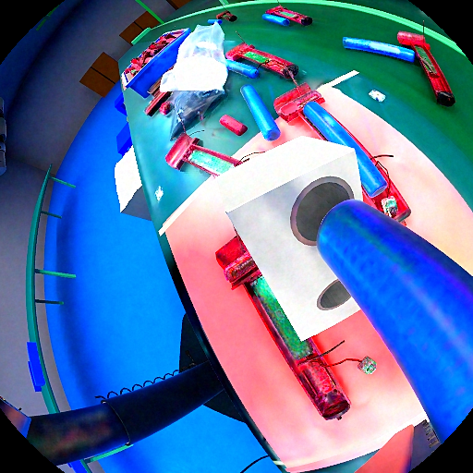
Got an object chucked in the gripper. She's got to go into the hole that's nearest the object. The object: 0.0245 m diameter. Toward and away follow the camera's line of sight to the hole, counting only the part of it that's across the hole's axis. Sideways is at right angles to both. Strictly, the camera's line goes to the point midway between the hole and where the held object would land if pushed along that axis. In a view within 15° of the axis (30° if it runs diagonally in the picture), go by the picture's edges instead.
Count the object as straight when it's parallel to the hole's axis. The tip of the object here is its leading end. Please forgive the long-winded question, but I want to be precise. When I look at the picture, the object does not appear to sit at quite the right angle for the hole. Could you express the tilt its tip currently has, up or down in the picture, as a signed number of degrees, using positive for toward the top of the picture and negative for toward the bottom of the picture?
-2°

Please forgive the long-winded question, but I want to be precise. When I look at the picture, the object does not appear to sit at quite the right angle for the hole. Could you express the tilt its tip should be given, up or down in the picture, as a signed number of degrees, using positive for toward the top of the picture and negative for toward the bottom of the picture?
+2°

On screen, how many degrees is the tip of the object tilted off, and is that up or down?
2°, down

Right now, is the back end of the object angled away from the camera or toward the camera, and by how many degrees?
Toward the camera, 5 degrees

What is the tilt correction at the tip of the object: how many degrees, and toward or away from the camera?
5° toward the camera

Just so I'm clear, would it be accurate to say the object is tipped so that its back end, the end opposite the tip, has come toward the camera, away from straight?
Yes
